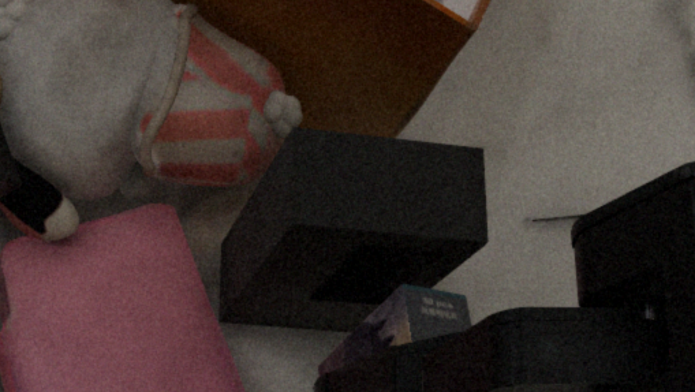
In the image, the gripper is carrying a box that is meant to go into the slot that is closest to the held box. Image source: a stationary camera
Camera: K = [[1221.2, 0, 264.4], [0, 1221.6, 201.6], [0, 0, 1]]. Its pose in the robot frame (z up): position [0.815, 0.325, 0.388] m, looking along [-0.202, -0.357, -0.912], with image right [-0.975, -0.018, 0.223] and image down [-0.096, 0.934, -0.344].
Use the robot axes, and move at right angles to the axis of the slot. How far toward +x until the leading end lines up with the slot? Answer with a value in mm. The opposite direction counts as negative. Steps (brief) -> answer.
Move to the right ≈ -4.9 mm, along [-0.95, 0.00, 0.31]
Move away from the viewer ≈ -0.2 mm, along [-0.31, 0.00, -0.95]
x: -4.9 × -0.95 + -0.2 × -0.31 = 4.7 mm
=> 4.7

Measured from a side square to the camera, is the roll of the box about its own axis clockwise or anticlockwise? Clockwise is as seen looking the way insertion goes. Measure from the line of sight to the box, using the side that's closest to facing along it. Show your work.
Across its leading end, its midline runs from (356, 325) to (419, 336)
Square to the camera, that would run from (352, 335) to (424, 325)
So it's rolled about 34° clockwise
=> clockwise

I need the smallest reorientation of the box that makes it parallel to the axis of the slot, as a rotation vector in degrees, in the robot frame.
[-15, 0, -2]

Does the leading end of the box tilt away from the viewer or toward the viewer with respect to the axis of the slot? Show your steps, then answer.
If it were straight, the box would be seen about 75° from end-on
It's seen about 62° from end-on
Its tail end leans 75 - 62 = 13° toward the viewer, so its leading end points away from the viewer
=> away

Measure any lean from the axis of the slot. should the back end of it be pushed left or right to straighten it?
left

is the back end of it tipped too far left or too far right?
right

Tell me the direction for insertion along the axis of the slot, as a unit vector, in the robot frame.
[0.00, -1.00, 0.00]

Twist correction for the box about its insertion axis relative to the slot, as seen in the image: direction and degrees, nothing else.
counterclockwise 13°

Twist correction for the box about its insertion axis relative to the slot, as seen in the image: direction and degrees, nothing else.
counterclockwise 13°

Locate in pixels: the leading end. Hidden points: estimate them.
(388, 330)

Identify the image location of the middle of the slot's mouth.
(372, 277)

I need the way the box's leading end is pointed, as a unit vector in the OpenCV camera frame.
[-0.07, -0.82, 0.57]

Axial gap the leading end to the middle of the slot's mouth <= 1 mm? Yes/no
no

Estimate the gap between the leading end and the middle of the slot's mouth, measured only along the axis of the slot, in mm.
17.9

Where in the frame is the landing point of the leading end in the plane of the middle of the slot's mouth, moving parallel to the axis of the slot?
(387, 277)
